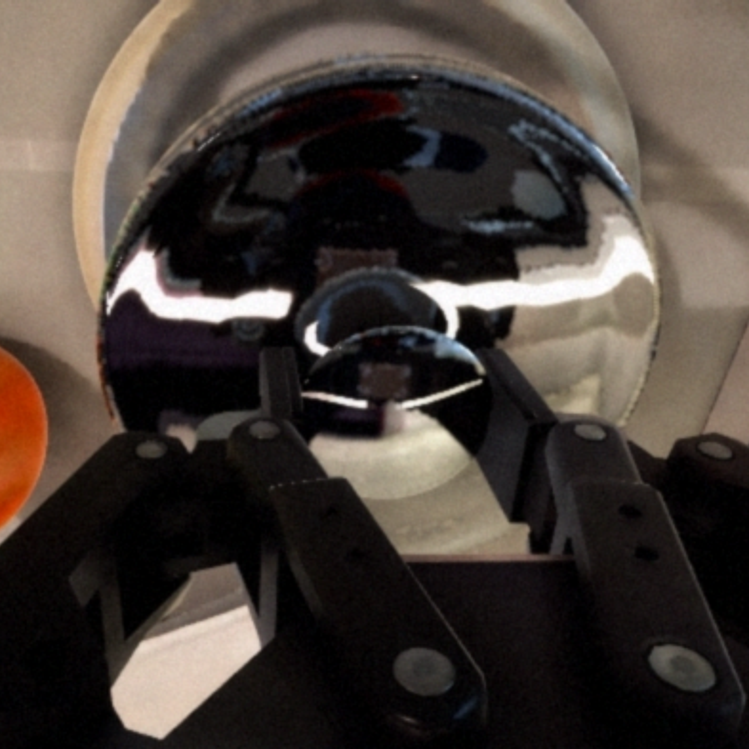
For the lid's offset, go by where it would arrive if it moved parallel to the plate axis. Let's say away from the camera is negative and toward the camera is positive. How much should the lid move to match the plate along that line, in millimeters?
+11 mm

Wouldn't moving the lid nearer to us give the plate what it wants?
Yes

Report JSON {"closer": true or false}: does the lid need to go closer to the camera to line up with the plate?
{"closer": true}

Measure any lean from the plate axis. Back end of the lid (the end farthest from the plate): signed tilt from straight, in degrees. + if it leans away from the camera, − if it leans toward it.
-2°

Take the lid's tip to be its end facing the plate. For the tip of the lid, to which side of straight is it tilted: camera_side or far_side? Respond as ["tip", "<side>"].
["tip", "far_side"]

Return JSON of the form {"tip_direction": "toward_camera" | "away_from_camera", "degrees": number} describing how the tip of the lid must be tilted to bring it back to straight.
{"tip_direction": "toward_camera", "degrees": 2}

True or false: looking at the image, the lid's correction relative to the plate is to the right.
False

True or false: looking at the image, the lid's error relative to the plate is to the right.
True

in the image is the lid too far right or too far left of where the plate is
too far right

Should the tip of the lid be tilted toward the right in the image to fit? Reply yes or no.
yes

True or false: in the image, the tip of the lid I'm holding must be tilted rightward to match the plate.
True

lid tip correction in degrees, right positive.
6
